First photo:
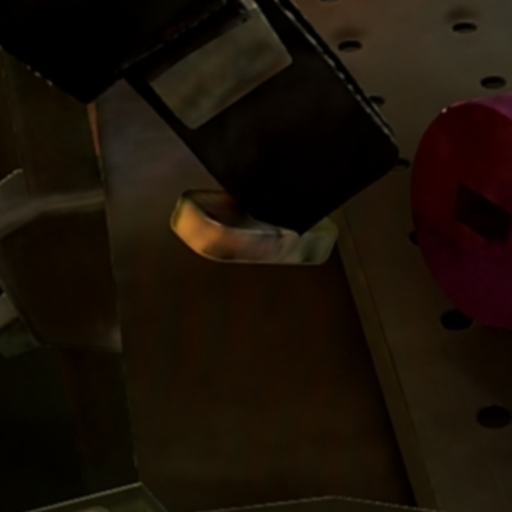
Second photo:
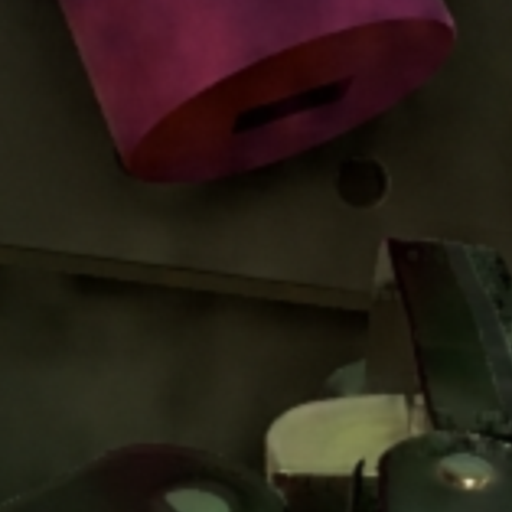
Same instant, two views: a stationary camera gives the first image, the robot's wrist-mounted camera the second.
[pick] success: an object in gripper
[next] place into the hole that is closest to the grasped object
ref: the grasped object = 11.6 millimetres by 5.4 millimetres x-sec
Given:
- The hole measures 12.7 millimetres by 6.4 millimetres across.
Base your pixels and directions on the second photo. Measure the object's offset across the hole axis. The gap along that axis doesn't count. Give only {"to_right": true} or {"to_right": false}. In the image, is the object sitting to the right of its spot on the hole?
{"to_right": false}
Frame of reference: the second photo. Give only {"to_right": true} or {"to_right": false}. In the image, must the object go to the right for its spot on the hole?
{"to_right": true}
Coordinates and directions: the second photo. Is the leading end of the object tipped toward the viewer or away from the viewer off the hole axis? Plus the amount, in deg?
Away, 14.5°
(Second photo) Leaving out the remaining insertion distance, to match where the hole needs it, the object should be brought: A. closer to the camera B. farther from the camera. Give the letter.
B
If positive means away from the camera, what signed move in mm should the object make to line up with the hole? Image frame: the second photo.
+2.2 mm
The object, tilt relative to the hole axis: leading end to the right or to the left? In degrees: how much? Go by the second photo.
Left, 9.3°
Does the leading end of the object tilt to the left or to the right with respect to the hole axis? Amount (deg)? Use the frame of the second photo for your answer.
Left, 9.3°
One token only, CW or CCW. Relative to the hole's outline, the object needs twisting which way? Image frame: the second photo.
CCW
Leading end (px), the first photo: (318, 230)
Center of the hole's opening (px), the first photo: (481, 216)
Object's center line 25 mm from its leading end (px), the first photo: (191, 223)
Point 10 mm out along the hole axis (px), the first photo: (431, 228)
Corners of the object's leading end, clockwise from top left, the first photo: (306, 197), (346, 232), (331, 263), (291, 227)
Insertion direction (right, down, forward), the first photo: [0.84, -0.19, 0.50]
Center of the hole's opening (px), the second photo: (292, 105)
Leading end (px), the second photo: (353, 373)
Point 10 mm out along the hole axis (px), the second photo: (331, 195)
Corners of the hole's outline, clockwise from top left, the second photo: (238, 112), (356, 73), (344, 97), (229, 135)
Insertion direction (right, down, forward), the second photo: [-0.35, -0.87, 0.34]
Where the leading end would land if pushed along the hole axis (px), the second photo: (245, 118)
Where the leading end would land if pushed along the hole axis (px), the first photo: (460, 197)
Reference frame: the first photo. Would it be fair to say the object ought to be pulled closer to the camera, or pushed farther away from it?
pulled
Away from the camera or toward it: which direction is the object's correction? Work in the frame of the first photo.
Toward the camera.
